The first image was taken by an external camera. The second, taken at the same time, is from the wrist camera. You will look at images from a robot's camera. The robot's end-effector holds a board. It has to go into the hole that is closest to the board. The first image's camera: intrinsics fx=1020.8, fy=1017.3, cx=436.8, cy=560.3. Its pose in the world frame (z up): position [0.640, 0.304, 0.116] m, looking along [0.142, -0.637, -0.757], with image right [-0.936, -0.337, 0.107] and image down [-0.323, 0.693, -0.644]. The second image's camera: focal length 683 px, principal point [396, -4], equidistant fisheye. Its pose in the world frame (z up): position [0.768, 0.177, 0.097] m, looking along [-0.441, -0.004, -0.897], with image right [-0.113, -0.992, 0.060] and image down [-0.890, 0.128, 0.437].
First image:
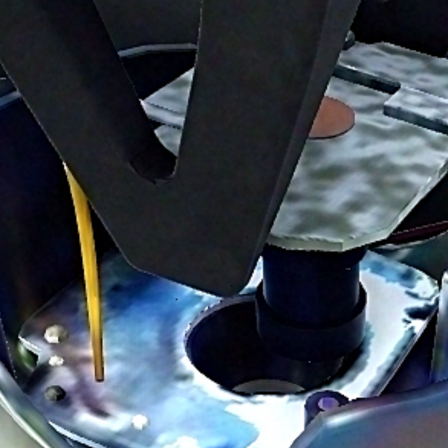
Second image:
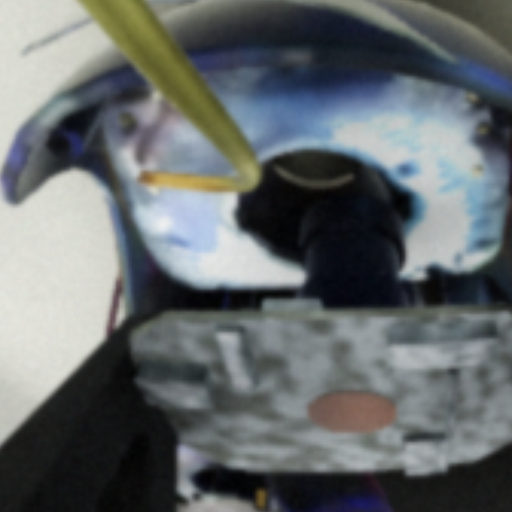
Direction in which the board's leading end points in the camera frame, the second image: [-0.04, -0.43, 0.90]
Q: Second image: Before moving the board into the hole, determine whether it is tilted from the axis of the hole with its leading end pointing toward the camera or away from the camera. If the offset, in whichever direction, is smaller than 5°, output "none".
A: none
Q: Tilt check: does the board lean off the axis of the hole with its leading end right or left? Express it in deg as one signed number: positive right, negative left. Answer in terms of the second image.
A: +1
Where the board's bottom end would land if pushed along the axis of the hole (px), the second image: [352, 227]
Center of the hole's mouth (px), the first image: [267, 341]
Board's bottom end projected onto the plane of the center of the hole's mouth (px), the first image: [311, 331]
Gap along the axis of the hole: 0.03 cm
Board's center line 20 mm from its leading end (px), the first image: [311, 211]
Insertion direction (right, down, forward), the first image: [-0.11, 0.64, 0.76]
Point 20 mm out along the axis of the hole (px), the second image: [310, 311]
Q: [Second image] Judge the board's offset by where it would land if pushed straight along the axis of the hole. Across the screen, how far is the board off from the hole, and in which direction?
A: 5.9 mm to the right
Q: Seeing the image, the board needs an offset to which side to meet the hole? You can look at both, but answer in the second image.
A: The left
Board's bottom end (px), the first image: [311, 330]
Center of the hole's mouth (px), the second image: [314, 209]
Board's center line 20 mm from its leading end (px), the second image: [352, 329]
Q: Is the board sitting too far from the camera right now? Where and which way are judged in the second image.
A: Yes
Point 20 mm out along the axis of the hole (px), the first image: [264, 220]
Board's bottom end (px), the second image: [352, 228]
